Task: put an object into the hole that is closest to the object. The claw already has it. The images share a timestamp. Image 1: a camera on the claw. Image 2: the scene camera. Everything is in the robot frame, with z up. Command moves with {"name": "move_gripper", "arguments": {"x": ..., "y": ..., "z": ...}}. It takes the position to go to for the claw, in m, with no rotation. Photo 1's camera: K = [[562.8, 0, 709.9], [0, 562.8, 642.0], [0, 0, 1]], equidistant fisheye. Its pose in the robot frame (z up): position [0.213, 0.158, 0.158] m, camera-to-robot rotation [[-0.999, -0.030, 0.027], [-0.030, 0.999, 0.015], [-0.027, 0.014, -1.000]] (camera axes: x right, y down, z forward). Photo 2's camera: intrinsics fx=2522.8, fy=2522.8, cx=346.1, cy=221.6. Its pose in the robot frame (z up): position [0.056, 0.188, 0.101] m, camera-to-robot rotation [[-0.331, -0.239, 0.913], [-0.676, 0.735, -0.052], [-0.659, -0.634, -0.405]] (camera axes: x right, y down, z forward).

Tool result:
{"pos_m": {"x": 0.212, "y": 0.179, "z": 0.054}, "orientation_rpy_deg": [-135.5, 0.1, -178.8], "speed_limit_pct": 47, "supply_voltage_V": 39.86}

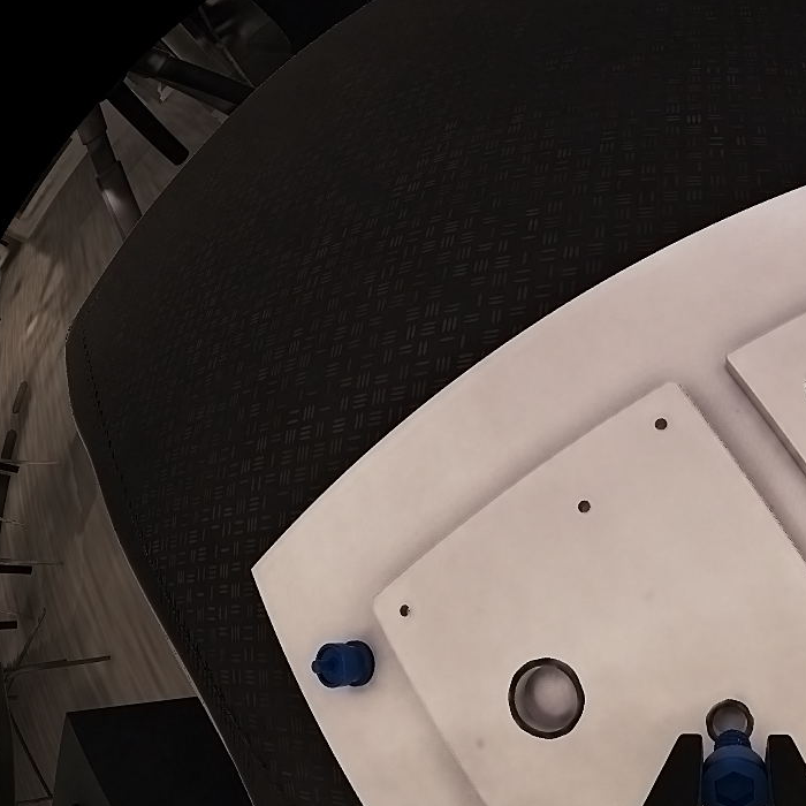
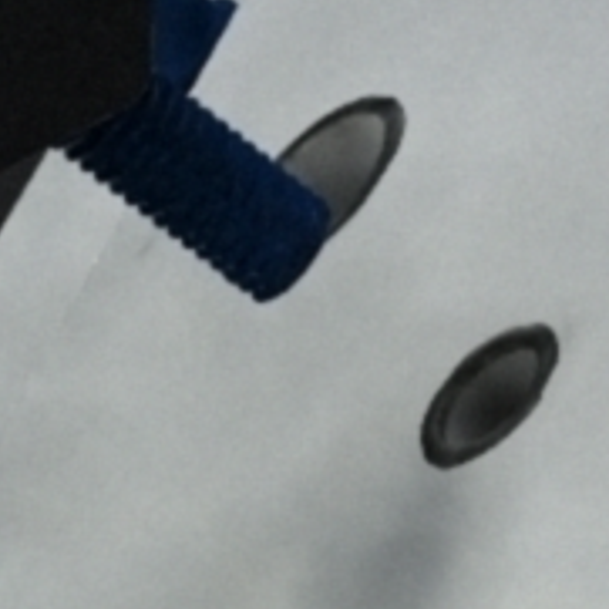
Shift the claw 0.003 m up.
{"name": "move_gripper", "arguments": {"x": 0.212, "y": 0.179, "z": 0.057}}
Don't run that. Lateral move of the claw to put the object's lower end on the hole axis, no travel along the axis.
{"name": "move_gripper", "arguments": {"x": 0.213, "y": 0.177, "z": 0.054}}
